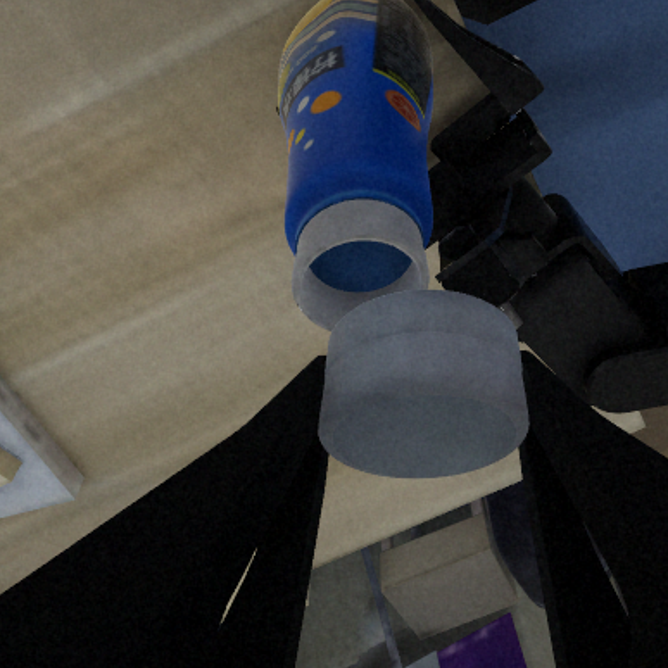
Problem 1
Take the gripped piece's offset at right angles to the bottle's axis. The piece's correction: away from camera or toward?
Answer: Away from the camera.
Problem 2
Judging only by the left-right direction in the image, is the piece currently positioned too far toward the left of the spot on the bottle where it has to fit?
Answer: No
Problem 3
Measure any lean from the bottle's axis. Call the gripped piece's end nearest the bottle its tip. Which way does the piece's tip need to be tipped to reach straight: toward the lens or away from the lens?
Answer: Away from the lens, by 11°.
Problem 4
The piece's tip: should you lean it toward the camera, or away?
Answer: away
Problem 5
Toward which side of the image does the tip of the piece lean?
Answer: Right
